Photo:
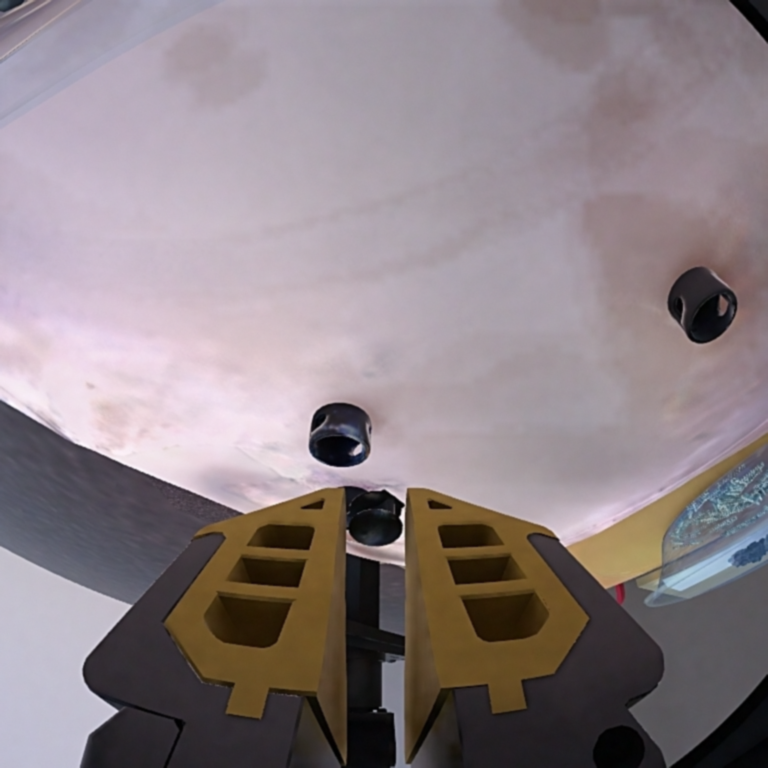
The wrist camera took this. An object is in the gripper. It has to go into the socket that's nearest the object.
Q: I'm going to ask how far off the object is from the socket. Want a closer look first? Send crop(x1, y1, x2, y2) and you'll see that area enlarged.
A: crop(280, 410, 450, 580)
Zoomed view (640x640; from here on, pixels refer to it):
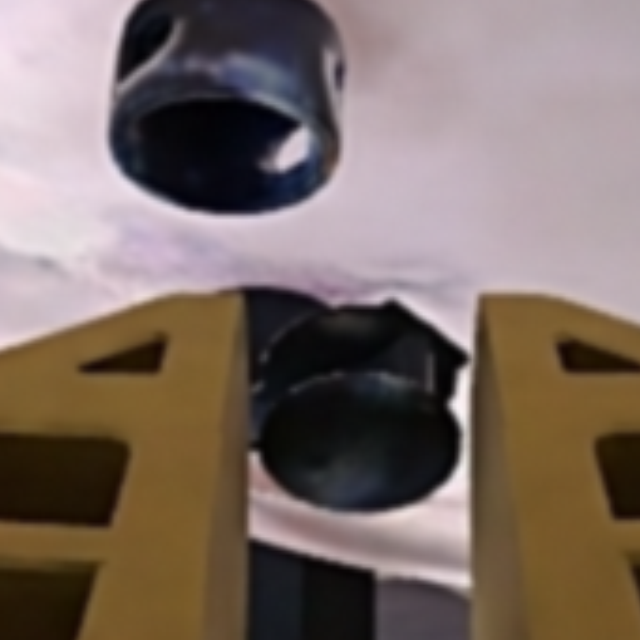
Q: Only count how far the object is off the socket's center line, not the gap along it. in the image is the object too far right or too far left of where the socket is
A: too far right
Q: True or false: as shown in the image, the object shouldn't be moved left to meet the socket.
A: False
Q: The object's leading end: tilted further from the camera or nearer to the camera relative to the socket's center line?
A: further
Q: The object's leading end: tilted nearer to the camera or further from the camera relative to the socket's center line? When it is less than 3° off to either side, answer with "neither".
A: further
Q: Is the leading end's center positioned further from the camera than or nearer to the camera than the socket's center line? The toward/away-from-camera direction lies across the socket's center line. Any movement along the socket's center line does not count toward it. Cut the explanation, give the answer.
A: further
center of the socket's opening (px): (222, 156)
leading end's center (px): (360, 370)
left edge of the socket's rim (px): (126, 150)
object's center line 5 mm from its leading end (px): (360, 425)
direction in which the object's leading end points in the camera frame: [-0.01, -0.49, 0.87]
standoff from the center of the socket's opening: 0.013 m
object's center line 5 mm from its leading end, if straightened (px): (359, 436)
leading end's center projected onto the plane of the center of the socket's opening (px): (362, 210)
